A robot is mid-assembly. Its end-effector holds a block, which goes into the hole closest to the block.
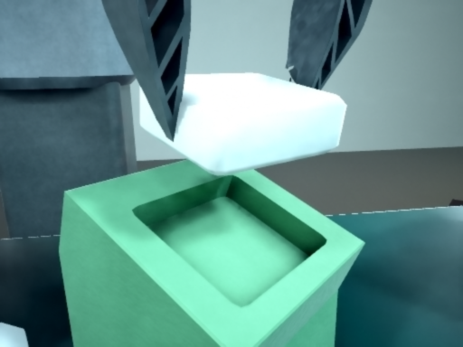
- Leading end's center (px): x=237, y=141
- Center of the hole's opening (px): x=235, y=225
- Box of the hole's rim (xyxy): [127, 173, 330, 311]
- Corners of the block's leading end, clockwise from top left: x=140, y=130, x=251, y=118, x=335, y=152, x=214, y=179
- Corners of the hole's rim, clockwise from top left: x=127, y=209, x=232, y=173, x=330, y=240, x=241, y=311
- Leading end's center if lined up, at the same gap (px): x=259, y=163
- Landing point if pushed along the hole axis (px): x=217, y=202

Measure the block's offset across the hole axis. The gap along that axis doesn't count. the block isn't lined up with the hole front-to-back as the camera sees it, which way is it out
back, away from the camera

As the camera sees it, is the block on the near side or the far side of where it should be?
the far side

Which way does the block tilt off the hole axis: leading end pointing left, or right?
Right

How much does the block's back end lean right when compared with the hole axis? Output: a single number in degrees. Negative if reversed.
-12.0

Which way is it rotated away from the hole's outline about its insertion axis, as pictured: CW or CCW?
CW

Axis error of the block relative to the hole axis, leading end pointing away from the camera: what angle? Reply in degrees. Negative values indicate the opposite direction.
-3.9

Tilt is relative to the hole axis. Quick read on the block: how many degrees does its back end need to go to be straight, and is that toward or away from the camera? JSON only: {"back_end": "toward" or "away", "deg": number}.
{"back_end": "toward", "deg": 3.9}
